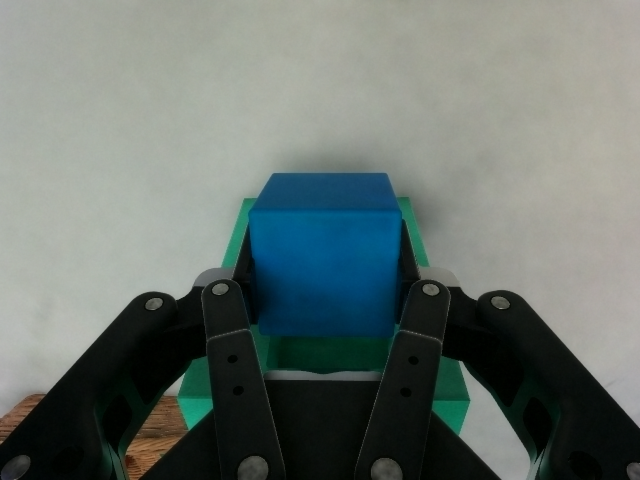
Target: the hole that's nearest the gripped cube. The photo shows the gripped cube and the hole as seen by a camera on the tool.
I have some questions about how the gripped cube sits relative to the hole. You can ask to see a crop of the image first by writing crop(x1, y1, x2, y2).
crop(150, 150, 480, 480)
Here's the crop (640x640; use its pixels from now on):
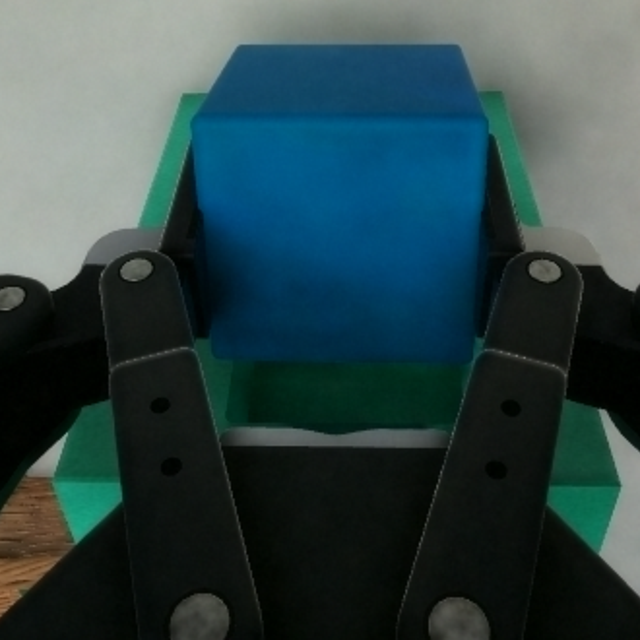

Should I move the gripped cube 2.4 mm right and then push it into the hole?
No. Tilt the gripped cube's tail end 12 degrees closer to the camera, pivoting on its leading end. Then make that move, and guide it straight in.

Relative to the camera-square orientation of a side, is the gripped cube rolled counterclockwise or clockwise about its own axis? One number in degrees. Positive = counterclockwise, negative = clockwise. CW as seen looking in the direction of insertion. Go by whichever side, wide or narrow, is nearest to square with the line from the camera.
-2

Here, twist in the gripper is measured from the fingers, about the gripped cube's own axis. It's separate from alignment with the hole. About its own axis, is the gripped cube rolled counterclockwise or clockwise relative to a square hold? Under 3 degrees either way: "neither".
neither

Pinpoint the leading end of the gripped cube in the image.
[345, 294]

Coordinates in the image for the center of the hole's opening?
[356, 324]

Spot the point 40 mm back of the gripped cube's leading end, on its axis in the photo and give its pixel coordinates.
[343, 121]

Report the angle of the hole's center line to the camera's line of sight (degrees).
43 degrees

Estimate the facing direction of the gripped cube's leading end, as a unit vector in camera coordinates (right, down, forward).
[0.02, 0.91, 0.40]

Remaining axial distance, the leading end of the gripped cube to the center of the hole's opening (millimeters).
9.3 mm

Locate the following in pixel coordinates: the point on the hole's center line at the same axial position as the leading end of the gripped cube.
[356, 294]

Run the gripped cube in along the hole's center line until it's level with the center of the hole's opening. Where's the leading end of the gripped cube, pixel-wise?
[346, 324]
